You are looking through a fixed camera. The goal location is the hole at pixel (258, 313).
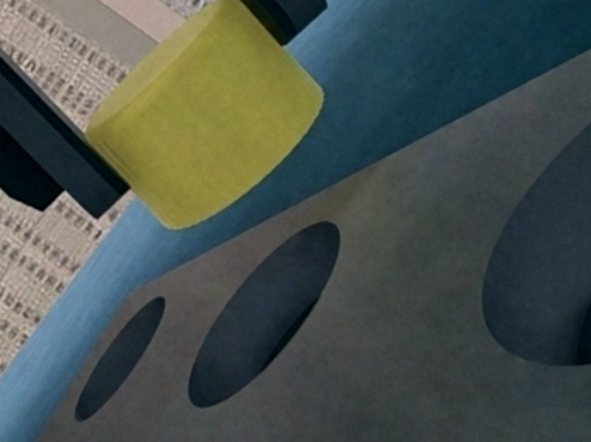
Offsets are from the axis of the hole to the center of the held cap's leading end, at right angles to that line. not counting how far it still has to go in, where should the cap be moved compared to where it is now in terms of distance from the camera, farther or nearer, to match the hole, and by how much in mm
nearer, 15.7 mm
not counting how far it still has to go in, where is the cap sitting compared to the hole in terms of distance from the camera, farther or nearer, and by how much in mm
farther, 15.7 mm
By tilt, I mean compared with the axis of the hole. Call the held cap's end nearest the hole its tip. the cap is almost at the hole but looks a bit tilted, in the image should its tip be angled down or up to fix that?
its tip should be angled up.
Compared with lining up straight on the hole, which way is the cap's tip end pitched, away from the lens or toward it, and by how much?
Away from the lens, 6°
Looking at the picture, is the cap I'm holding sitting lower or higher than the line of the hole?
higher
